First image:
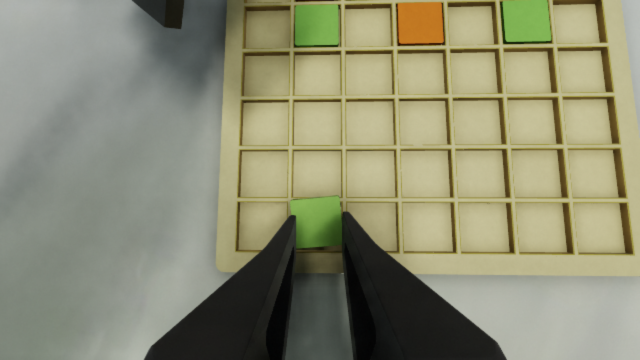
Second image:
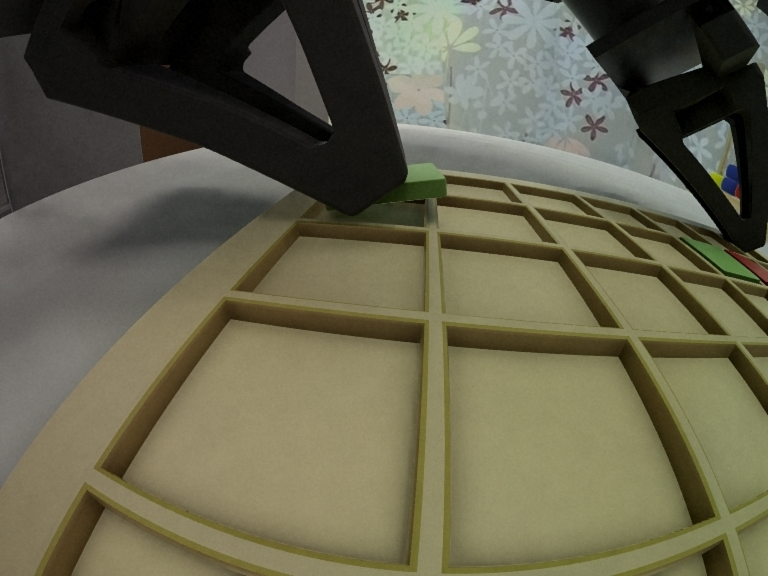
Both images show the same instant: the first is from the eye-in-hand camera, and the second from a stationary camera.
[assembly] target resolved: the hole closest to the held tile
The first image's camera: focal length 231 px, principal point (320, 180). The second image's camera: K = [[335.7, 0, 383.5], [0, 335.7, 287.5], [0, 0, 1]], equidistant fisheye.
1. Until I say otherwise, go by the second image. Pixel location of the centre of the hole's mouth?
(372, 202)

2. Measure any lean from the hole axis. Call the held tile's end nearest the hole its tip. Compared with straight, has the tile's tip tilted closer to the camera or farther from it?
Closer to the camera.

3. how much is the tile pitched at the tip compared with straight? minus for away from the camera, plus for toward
+3°

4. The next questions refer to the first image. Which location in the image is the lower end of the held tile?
(317, 220)

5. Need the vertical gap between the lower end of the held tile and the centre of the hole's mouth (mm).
3

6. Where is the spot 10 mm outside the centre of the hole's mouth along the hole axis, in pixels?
(315, 229)

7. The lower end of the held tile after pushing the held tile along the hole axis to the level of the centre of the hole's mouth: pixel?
(317, 220)

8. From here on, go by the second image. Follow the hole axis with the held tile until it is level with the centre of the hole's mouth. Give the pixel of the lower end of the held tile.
(386, 204)

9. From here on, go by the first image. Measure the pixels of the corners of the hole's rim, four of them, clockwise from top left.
(292, 202), (341, 202), (342, 252), (291, 251)

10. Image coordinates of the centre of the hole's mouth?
(316, 226)

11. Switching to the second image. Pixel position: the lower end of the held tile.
(386, 190)

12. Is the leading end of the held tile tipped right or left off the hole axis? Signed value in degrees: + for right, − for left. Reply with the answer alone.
10

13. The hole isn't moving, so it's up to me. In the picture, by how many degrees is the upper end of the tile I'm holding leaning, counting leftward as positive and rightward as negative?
10°

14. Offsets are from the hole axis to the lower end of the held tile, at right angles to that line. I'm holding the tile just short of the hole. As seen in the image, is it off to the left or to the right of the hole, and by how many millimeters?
To the right, 3 mm

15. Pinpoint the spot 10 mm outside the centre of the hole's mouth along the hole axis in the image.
(373, 162)

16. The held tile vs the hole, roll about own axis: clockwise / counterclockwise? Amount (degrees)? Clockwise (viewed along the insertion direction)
5° counterclockwise

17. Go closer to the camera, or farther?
Farther.

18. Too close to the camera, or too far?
Too close.
